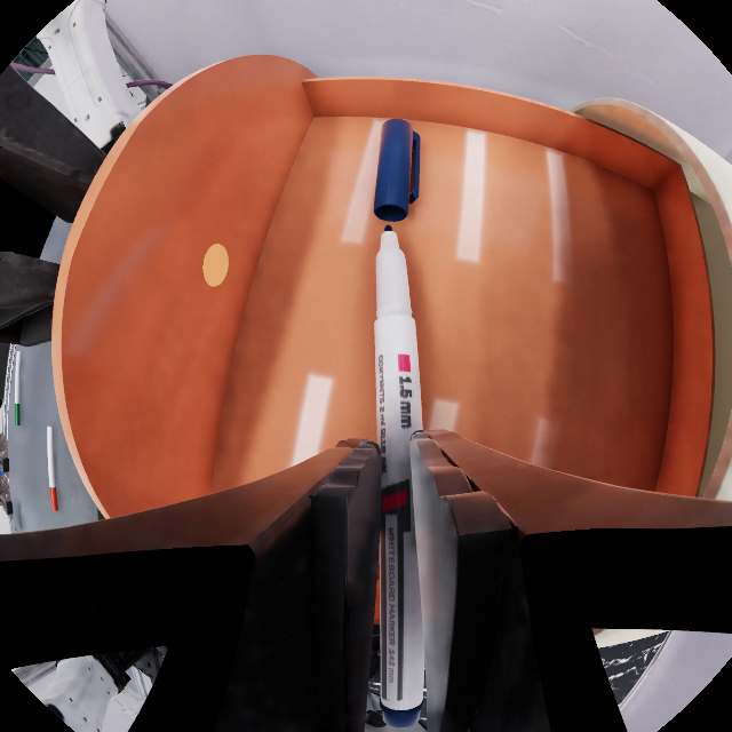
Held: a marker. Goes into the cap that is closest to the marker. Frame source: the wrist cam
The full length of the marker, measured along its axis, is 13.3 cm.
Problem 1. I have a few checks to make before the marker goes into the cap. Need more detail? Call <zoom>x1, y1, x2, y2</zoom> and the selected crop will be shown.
<zoom>330, 170, 490, 330</zoom>
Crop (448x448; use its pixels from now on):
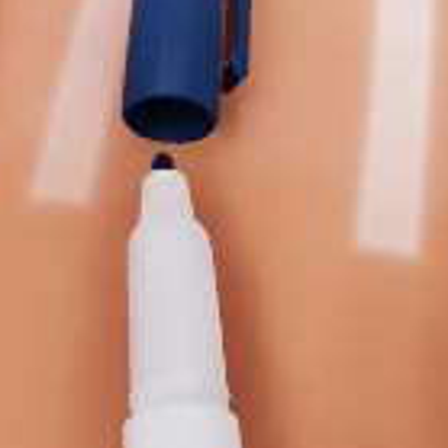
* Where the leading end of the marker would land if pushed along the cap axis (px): (167, 97)
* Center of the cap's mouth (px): (169, 120)
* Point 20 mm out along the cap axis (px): (155, 279)
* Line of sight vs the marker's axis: 45.5°
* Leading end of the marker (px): (162, 153)
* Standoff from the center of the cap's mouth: 7 mm
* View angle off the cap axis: 57.3°
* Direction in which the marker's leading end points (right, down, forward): [-0.01, -0.94, 0.34]
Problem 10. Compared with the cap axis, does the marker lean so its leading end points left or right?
Left
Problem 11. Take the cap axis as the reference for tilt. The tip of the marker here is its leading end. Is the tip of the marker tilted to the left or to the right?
The tip is tilted to the left.
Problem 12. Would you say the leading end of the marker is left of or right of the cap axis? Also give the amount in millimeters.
0 mm
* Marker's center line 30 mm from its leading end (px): (179, 400)
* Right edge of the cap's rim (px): (213, 125)
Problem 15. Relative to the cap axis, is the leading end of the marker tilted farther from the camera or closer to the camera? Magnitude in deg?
Farther, 14.3°
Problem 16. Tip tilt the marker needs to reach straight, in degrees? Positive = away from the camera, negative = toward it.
-14.3°
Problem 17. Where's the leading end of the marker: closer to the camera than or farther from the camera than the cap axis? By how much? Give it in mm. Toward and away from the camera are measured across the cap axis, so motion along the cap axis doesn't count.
Closer, 5 mm
